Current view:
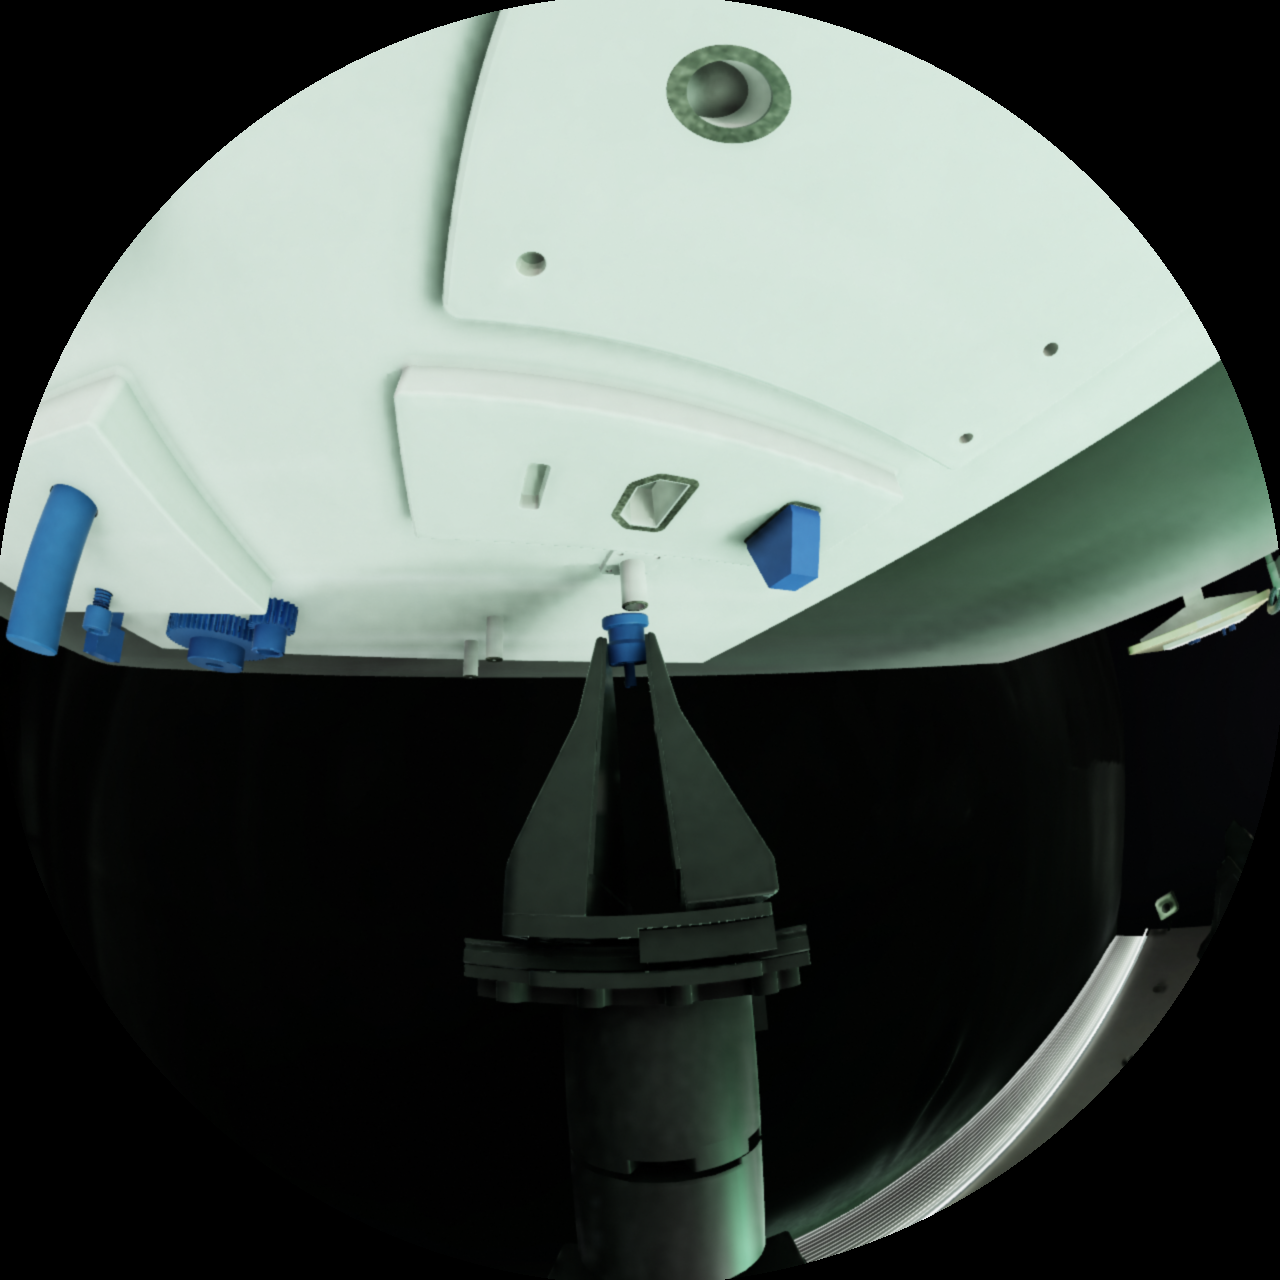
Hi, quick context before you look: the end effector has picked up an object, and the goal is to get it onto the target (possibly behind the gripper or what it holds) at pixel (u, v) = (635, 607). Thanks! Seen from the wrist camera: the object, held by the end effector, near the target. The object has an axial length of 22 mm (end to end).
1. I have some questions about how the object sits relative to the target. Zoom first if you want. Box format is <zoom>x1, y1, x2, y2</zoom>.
<zoom>550, 560, 690, 700</zoom>
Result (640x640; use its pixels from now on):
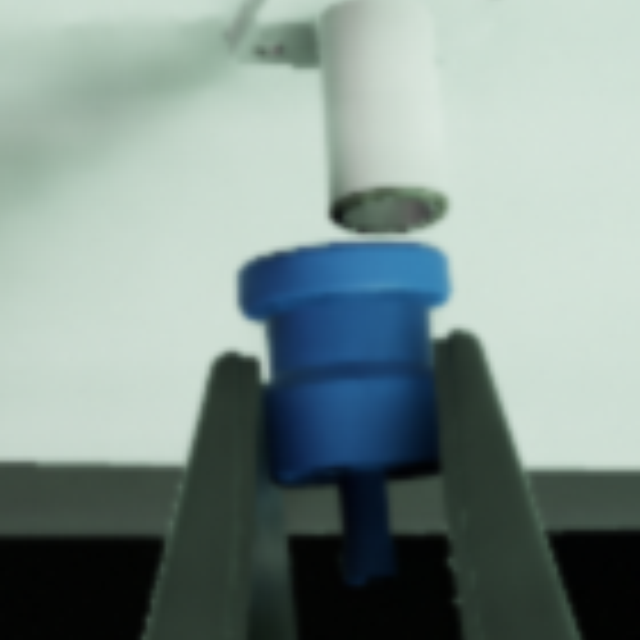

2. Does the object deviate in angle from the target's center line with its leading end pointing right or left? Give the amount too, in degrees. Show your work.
Leading end at [341, 259]
20 mm back along its center line: [368, 551]
If it were straight, that would be at [361, 546]
The difference has a component of 5.4 px right
At about 15.02 px/mm, that's 5.4 / 15.02 = 0.4 mm
Its tail end leans asin(0.4 / 20) = 1° that way, so its leading end points left
=> 1° left

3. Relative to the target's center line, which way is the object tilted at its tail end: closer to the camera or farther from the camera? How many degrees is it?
8° farther

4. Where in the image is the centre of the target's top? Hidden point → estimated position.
[390, 215]

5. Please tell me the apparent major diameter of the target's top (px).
122

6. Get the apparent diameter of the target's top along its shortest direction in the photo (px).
42

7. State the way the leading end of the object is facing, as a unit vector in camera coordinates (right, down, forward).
[-0.09, -0.99, 0.14]

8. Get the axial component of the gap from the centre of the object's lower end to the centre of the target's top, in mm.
3.0

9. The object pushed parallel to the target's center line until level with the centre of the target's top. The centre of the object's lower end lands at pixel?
[338, 218]

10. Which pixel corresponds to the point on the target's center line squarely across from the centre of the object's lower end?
[393, 257]
